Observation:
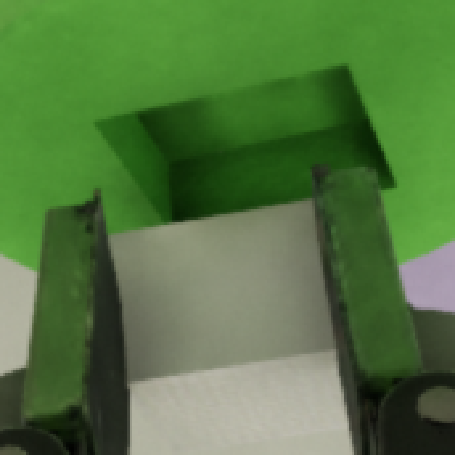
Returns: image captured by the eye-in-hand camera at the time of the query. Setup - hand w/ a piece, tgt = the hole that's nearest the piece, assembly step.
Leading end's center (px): [235, 259]
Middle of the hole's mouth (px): [252, 156]
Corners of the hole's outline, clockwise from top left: [94, 121], [356, 61], [395, 187], [165, 236]
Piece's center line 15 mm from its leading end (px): [247, 365]
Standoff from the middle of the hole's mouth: 8.0 mm
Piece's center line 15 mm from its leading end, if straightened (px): [247, 364]
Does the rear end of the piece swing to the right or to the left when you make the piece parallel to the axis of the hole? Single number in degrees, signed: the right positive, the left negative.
0
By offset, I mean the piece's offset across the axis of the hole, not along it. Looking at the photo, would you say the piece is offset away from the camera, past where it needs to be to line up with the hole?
Yes
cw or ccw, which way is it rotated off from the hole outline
cw
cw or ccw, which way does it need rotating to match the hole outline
ccw
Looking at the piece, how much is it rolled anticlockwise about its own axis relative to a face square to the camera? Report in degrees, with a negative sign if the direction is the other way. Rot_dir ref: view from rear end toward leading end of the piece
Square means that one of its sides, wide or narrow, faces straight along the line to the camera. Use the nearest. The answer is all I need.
8
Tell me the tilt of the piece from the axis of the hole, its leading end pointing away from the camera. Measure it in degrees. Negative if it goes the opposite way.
-1
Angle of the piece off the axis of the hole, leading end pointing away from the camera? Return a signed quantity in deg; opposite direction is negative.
-1
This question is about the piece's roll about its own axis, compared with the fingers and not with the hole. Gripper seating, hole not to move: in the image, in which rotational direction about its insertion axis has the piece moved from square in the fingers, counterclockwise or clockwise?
Counterclockwise
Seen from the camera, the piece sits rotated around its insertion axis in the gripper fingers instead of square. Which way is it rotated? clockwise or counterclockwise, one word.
counterclockwise
